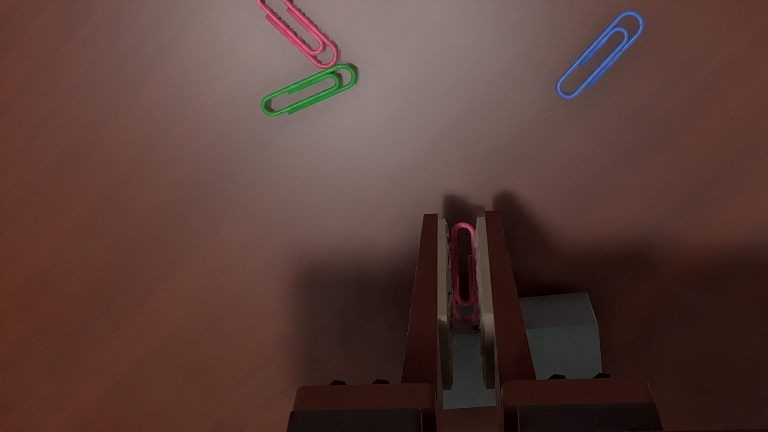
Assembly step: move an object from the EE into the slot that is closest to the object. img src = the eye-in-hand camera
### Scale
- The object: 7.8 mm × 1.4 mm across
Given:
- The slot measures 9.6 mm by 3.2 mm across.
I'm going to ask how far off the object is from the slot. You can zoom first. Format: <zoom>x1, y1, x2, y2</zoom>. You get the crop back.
<zoom>390, 200, 530, 340</zoom>
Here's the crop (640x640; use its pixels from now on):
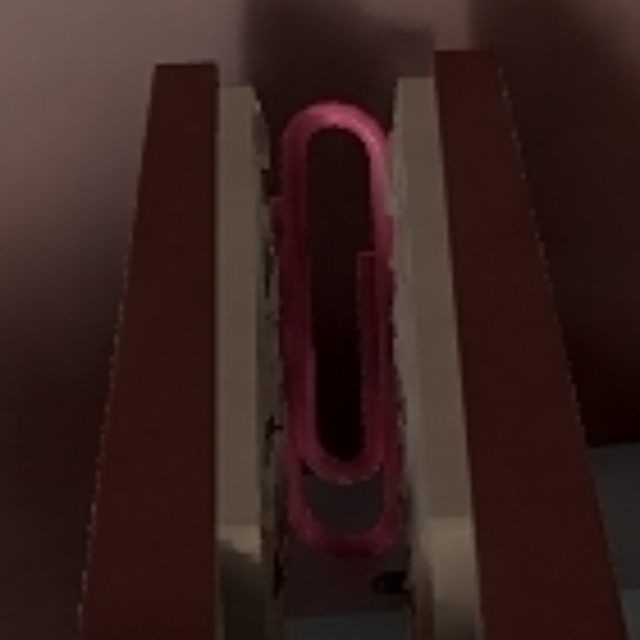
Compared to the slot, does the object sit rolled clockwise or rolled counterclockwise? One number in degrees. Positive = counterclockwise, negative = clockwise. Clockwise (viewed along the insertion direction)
-14.8
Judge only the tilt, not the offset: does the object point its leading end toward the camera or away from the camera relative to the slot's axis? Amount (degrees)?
Away, 1.5°
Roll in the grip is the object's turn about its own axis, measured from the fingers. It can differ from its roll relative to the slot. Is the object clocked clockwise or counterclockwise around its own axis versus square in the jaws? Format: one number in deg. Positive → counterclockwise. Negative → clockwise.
-16.9
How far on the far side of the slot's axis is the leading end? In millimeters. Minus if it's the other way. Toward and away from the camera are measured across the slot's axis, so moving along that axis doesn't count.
2.0
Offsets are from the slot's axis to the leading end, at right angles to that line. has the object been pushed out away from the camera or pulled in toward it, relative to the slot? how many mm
pushed out away from the camera, 2.0 mm
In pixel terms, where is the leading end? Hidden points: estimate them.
[346, 558]
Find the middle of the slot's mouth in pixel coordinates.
[458, 577]
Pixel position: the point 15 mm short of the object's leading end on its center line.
[335, 319]
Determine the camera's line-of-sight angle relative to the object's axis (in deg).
65.6°
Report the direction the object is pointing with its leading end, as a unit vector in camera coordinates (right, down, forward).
[0.07, 0.96, 0.29]
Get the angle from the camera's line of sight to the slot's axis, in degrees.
66.6°
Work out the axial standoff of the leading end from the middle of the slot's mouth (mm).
1.1 mm
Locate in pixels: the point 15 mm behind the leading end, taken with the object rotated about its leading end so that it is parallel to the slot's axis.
[316, 318]
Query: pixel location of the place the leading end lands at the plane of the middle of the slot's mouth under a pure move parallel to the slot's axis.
[348, 575]
